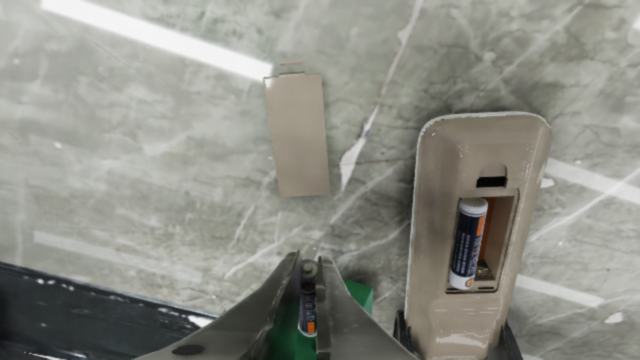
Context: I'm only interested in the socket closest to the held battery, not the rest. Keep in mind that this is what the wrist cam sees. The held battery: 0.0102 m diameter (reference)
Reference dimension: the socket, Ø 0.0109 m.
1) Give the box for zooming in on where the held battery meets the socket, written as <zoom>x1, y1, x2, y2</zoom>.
<zoom>260, 230, 390, 360</zoom>
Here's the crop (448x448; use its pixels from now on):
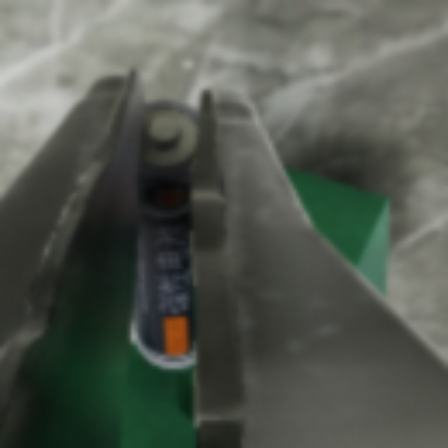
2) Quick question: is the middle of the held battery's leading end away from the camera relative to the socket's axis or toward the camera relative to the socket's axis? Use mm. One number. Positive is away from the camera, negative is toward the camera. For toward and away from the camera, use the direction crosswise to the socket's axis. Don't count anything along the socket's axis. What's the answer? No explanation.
7
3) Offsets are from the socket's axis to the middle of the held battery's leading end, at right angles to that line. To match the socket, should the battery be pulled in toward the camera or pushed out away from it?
Pulled in
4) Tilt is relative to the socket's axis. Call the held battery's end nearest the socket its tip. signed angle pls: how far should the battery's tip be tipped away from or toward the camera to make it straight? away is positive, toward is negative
-12°
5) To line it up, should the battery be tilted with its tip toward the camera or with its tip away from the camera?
Tilt it 12° with its tip toward the camera.
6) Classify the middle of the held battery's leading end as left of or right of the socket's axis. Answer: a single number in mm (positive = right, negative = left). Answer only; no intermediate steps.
-5
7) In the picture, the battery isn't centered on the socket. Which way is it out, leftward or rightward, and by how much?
Leftward, 5 mm
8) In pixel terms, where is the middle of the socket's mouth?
[217, 388]
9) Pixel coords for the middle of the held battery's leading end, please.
[174, 332]
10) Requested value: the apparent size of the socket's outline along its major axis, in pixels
87 px
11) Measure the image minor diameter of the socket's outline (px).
75 px
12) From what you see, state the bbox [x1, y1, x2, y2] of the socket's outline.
[174, 352, 261, 427]
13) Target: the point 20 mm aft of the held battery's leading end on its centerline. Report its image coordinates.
[170, 249]
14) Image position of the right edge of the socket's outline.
[261, 384]
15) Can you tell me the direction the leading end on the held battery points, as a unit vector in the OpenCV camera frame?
[0.01, 0.75, 0.66]
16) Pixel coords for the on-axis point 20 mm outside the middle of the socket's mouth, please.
[210, 275]
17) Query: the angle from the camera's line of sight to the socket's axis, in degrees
38 degrees
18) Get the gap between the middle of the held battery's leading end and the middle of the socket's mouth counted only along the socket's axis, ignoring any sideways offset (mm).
2 mm
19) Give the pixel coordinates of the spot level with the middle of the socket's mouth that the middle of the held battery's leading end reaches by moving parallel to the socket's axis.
[175, 343]
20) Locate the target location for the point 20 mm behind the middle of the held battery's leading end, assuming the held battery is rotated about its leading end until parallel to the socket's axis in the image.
[165, 219]
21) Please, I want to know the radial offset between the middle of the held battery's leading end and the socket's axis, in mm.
9 mm
